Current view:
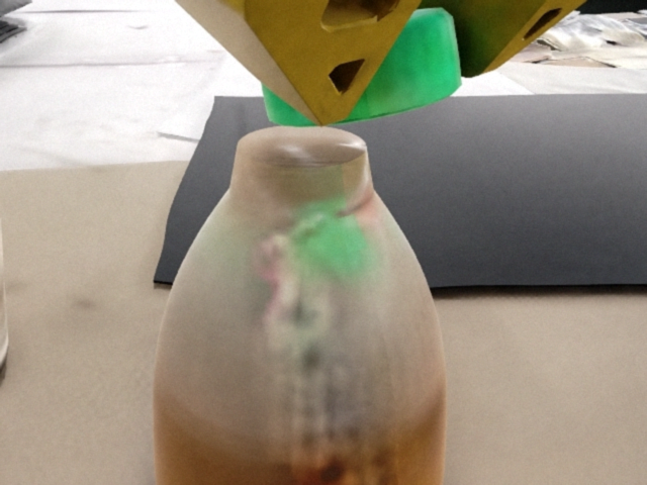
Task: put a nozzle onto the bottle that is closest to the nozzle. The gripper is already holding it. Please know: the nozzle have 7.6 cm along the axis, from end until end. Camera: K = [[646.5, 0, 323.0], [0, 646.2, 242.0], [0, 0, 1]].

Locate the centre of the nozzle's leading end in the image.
(363, 103)
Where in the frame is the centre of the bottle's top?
(302, 144)
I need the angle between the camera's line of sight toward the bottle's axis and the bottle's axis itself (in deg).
71°
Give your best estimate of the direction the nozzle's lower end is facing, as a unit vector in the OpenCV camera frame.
[0.18, 0.92, 0.36]
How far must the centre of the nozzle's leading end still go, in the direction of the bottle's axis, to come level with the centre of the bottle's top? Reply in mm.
10.9 mm
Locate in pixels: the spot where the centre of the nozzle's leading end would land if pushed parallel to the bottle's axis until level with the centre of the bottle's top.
(360, 165)
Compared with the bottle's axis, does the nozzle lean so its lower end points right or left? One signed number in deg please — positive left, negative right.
-12
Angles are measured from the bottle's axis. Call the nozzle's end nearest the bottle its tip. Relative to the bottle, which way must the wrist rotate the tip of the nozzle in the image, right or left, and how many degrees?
Left, 12 degrees
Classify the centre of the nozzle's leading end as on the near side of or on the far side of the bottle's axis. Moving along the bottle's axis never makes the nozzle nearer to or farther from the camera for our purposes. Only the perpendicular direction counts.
Near side
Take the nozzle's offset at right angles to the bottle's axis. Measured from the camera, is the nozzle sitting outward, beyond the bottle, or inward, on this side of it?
Inward
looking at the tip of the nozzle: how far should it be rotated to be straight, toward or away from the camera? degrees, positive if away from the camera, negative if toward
+6°
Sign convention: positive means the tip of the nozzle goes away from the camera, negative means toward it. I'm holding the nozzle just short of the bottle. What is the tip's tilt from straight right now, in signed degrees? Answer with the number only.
-6
